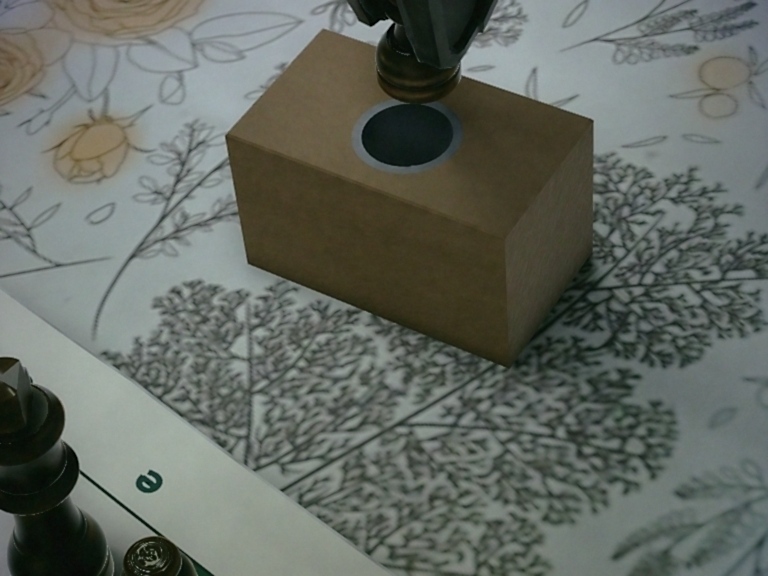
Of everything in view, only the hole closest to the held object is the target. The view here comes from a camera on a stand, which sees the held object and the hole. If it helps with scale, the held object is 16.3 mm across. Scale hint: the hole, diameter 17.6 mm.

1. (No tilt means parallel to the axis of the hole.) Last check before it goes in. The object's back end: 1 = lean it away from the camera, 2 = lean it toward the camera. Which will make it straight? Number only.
1
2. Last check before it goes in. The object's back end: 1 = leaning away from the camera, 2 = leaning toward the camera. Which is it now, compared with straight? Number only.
2
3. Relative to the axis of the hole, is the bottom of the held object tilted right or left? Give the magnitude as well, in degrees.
1° left
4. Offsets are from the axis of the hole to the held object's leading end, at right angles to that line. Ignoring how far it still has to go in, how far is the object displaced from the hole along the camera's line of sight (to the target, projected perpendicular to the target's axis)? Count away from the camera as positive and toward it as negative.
+7.5 mm
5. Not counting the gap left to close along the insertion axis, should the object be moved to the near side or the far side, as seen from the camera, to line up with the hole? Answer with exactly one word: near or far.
near
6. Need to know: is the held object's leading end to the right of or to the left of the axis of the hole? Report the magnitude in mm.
3.1 mm right
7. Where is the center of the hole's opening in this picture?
(407, 134)
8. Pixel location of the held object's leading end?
(418, 73)
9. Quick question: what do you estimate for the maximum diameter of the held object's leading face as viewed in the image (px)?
86
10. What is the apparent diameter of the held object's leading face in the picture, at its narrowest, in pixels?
62
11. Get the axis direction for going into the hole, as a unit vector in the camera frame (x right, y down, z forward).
[0.07, 0.68, 0.73]
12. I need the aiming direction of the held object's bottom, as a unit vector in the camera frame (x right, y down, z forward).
[0.04, 0.61, 0.79]
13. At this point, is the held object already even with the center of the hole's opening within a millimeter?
no
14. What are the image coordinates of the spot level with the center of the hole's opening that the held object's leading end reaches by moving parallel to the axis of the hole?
(421, 107)
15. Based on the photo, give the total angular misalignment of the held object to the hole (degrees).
5
